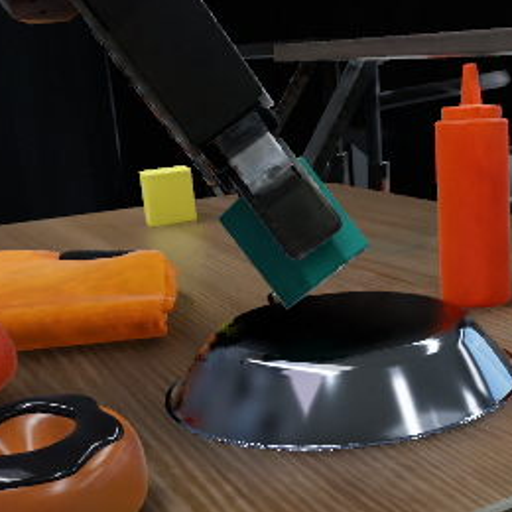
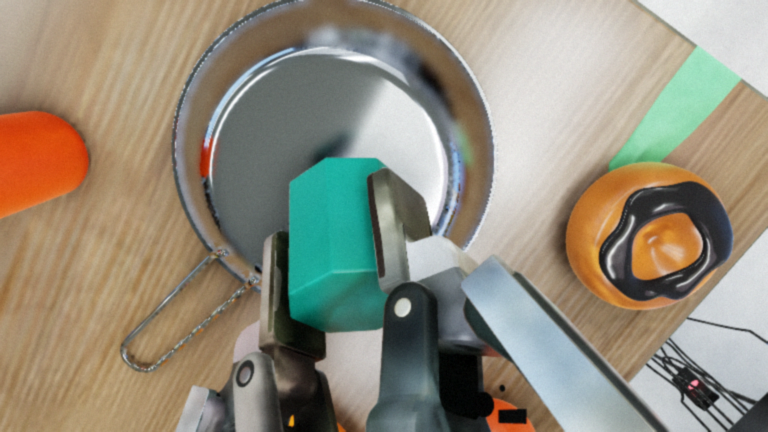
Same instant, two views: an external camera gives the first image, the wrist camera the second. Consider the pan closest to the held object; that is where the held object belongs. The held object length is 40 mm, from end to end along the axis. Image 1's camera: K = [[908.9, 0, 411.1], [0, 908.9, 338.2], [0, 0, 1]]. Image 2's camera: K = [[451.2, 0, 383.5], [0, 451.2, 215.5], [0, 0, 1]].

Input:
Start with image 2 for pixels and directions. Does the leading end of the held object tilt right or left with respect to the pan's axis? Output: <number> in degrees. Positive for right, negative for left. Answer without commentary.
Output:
-6
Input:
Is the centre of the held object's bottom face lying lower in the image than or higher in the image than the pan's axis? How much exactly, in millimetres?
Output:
1 mm lower
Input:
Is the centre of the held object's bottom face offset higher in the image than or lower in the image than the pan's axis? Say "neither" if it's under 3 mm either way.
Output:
neither
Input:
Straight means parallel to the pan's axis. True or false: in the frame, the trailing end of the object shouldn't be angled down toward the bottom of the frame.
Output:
True
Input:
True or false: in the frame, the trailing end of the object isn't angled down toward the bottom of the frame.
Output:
False
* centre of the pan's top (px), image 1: [344, 319]
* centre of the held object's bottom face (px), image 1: [327, 277]
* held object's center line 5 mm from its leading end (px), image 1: [319, 266]
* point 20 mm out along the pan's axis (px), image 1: [340, 267]
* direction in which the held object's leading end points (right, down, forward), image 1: [0.61, 0.79, 0.09]
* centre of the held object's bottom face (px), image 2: [347, 196]
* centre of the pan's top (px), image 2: [330, 180]
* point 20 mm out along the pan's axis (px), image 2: [325, 194]
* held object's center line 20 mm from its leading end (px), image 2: [352, 246]
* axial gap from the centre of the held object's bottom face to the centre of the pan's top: 18 mm
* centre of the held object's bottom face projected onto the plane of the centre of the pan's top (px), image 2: [350, 184]
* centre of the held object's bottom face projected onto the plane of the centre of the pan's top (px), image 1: [331, 324]
